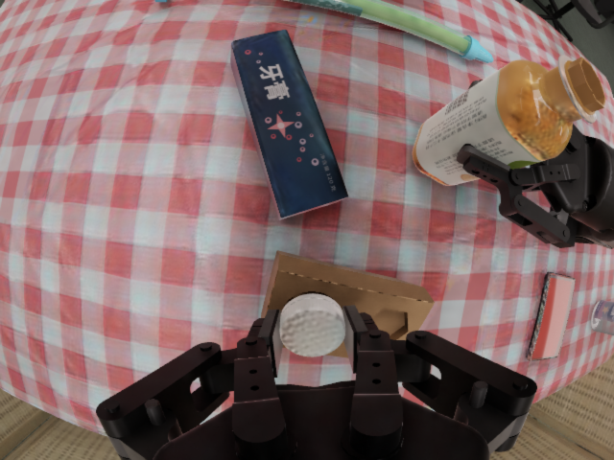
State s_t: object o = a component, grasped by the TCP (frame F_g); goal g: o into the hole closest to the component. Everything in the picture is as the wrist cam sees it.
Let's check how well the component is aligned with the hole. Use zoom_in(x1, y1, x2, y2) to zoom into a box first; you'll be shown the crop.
zoom_in(230, 240, 380, 390)
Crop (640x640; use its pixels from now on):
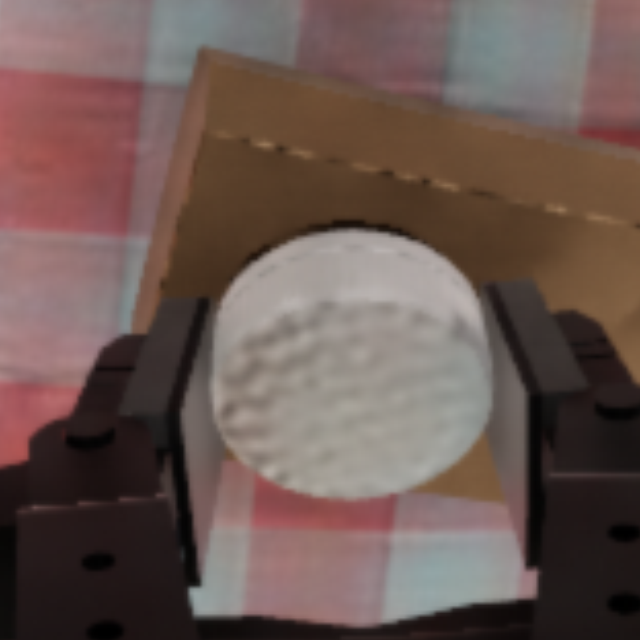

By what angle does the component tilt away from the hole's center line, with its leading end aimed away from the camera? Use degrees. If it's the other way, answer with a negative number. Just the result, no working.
+1.8

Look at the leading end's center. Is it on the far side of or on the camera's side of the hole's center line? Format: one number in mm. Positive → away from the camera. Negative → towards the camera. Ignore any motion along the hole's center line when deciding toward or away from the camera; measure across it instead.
-14.0

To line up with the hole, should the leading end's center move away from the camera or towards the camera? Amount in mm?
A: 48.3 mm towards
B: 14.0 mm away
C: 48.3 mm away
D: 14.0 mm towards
B

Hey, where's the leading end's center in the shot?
(349, 340)

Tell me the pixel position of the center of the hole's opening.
(344, 323)

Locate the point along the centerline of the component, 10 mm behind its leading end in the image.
(352, 388)

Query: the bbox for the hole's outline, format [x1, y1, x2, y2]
[218, 221, 469, 413]

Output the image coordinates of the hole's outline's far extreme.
(351, 413)

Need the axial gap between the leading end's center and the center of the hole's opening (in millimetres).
20.9

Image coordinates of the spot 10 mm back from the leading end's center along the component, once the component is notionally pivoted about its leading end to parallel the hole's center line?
(353, 390)

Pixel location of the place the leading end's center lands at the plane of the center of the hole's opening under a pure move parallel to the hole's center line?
(341, 250)
